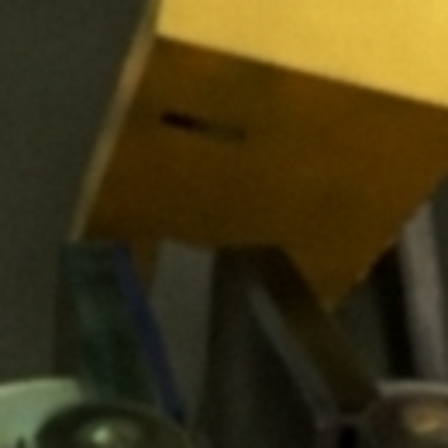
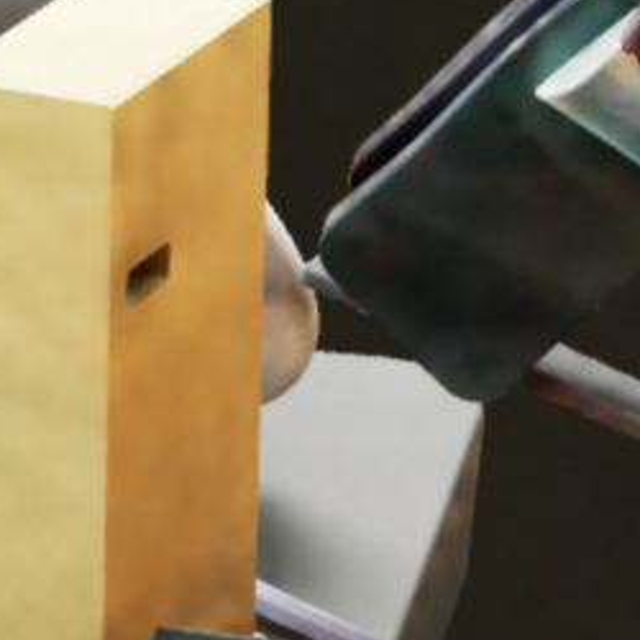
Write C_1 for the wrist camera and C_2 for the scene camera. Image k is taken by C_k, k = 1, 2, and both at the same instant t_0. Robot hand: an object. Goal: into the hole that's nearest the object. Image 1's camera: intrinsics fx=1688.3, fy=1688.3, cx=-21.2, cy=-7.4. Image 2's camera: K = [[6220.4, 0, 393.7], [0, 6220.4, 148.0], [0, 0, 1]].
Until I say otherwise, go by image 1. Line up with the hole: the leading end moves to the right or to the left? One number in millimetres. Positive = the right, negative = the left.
-1.5
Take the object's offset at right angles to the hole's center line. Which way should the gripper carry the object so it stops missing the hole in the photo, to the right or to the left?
It should carry it to the left.
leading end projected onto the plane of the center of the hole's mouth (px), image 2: (154, 233)
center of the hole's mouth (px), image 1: (202, 126)
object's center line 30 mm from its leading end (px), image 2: (620, 401)
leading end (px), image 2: (315, 260)
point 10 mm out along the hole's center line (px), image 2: (251, 294)
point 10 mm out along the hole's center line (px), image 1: (187, 208)
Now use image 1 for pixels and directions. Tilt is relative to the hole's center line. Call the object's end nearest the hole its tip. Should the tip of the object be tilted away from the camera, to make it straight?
Yes
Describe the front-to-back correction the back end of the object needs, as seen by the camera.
Leaning toward the camera
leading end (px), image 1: (195, 246)
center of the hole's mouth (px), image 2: (148, 276)
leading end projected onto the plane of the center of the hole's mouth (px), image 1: (219, 115)
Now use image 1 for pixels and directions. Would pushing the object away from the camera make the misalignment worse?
No
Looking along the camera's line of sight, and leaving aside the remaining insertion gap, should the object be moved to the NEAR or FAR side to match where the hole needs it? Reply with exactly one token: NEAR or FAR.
FAR
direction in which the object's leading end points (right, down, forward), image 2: [-0.89, -0.40, 0.22]
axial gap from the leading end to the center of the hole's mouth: 15.6 mm
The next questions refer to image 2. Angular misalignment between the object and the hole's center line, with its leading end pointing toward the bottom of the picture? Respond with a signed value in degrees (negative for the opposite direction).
-15
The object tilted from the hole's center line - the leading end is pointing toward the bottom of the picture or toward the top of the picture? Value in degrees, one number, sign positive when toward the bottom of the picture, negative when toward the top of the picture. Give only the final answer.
-15
